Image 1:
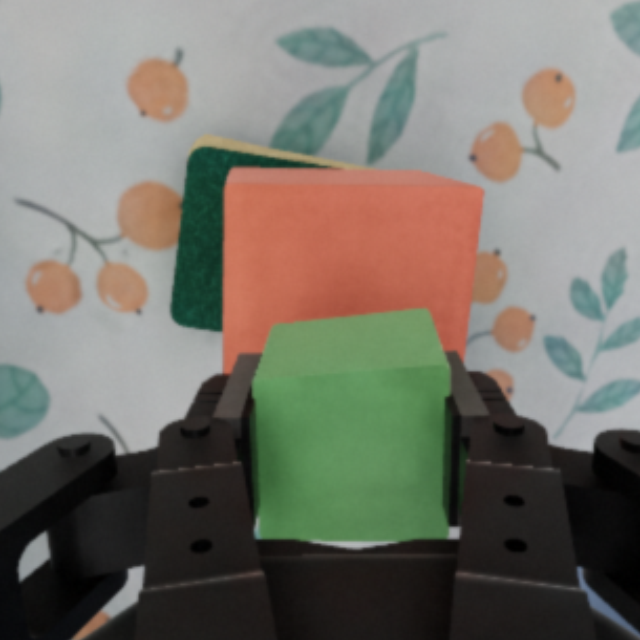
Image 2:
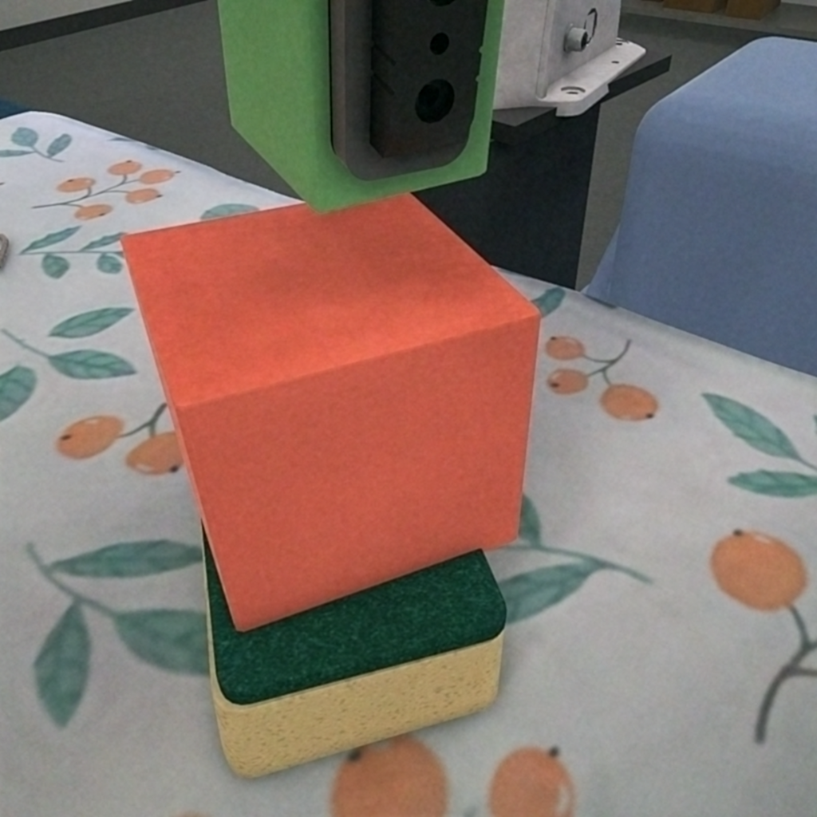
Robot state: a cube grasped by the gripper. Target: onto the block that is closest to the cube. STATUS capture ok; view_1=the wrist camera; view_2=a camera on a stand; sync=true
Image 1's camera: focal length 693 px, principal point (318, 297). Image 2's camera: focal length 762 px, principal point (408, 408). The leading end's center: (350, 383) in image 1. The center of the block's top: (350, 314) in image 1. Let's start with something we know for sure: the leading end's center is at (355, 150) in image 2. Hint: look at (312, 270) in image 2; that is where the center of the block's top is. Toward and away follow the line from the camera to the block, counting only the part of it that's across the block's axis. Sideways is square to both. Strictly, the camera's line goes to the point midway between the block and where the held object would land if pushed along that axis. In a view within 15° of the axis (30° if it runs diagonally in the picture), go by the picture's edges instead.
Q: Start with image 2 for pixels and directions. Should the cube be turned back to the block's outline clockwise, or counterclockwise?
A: clockwise
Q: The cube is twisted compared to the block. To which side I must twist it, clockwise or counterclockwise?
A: Clockwise
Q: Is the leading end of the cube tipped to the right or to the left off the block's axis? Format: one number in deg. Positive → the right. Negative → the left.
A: -1.5
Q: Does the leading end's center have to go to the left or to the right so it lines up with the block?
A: left
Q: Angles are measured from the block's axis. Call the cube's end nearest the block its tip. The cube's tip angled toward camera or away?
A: away
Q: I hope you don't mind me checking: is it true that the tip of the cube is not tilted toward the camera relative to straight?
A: Yes
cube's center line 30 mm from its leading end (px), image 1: (353, 436)
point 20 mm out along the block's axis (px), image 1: (362, 336)
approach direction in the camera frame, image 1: [-0.10, -0.25, 0.96]
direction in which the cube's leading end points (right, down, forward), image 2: [-0.02, 0.69, 0.72]
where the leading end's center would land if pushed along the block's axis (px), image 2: (363, 266)
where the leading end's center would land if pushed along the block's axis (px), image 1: (337, 350)
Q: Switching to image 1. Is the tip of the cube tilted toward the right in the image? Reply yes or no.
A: yes
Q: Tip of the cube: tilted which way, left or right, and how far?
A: 6.2° to the right
